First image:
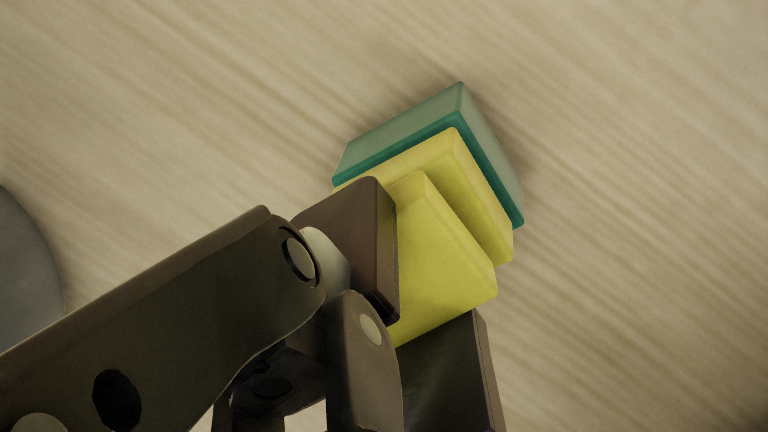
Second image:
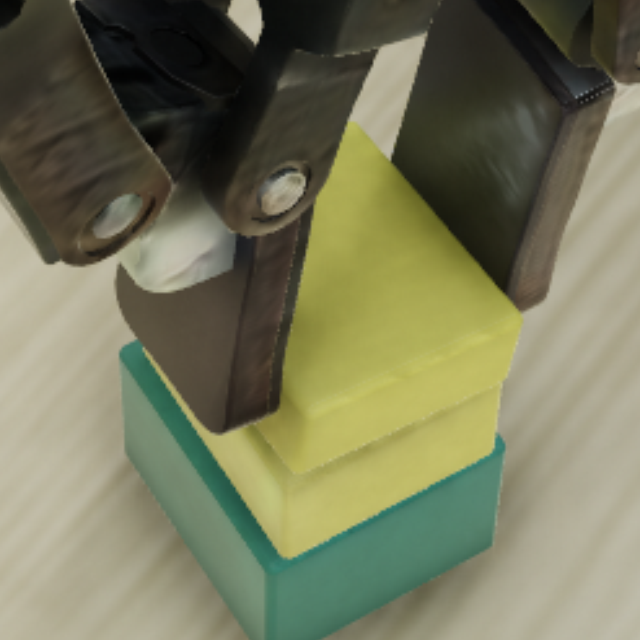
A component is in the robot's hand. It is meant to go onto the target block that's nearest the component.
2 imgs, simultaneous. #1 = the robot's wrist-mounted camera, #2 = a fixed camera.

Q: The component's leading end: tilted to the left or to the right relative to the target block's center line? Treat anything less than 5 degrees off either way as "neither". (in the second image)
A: left
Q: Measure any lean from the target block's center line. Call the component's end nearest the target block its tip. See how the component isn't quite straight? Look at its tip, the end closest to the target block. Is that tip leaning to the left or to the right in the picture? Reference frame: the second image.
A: Left
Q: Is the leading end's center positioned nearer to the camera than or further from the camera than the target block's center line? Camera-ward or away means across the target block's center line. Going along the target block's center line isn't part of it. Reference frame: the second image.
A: nearer
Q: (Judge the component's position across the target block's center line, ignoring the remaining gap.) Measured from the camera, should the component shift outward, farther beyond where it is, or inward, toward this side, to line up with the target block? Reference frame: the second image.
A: Outward
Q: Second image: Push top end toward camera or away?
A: toward
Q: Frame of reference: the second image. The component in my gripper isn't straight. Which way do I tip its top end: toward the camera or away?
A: Toward the camera.
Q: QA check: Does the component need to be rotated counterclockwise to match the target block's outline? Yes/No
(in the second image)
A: No
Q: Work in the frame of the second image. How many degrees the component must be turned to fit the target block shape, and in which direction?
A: 2° clockwise
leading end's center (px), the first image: (391, 253)
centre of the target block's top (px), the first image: (416, 240)
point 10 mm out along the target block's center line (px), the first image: (412, 264)
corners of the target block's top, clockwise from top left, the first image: (317, 220), (451, 151), (516, 260), (385, 319)
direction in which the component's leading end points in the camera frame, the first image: [-0.01, -0.55, 0.83]
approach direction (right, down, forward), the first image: [0.12, -0.44, 0.89]
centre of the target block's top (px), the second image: (319, 323)
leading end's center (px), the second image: (318, 325)
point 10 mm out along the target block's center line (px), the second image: (321, 273)
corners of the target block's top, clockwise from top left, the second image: (134, 270), (351, 164), (508, 376), (286, 492)
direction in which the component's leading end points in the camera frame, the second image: [-0.11, 0.65, 0.75]
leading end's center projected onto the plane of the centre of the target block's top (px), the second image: (317, 358)
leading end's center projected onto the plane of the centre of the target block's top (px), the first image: (395, 238)
